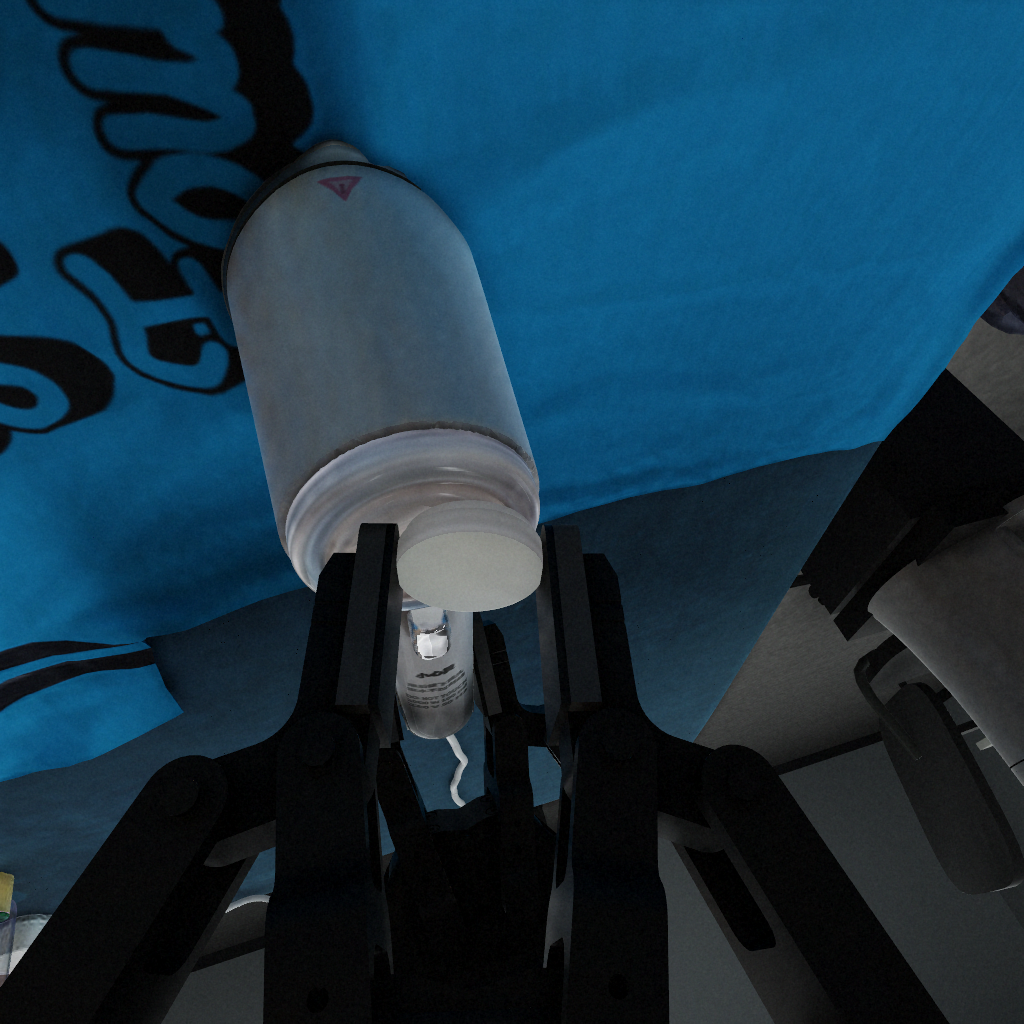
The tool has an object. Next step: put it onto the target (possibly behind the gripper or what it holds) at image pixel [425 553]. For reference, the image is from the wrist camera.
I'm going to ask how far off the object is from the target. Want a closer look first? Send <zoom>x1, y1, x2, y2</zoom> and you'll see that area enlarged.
<zoom>280, 260, 710, 690</zoom>
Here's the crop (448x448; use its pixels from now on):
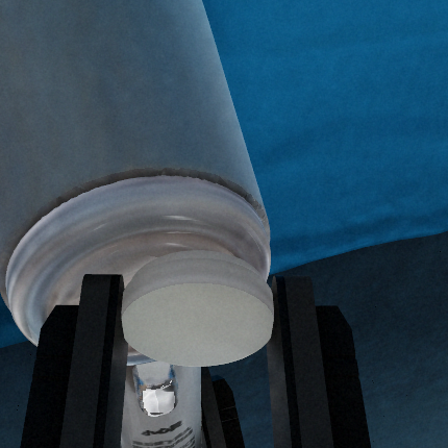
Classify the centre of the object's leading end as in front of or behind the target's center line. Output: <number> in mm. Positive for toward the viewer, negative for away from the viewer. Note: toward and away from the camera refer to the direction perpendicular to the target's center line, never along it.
6
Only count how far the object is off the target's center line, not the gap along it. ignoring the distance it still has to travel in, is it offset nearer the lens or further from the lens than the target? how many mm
nearer the lens, 6 mm
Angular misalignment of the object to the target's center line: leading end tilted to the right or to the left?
Right
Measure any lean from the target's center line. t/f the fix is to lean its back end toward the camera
false
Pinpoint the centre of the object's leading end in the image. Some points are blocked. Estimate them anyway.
[198, 293]
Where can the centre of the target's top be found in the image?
[151, 306]
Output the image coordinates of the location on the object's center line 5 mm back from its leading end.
[198, 314]
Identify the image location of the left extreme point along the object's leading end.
[130, 298]
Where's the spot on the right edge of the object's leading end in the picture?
[266, 287]
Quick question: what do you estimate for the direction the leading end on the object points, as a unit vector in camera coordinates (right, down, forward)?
[-0.04, -0.79, 0.62]
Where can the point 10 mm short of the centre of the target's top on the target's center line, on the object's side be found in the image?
[162, 345]
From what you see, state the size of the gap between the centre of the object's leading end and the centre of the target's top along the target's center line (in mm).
5 mm
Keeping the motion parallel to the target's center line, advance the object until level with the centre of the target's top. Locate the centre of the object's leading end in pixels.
[192, 275]
